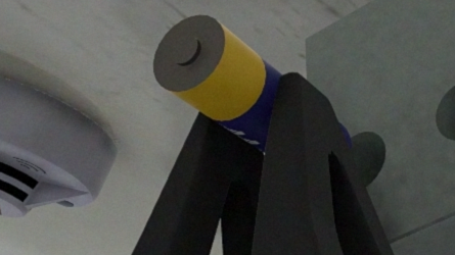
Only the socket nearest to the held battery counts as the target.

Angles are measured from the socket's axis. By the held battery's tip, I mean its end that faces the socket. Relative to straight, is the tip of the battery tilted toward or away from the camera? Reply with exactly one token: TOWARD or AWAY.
AWAY
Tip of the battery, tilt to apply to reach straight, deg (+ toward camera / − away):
16°
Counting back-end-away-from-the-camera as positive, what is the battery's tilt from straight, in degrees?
-16 degrees
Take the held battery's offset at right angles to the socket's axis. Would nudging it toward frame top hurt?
No
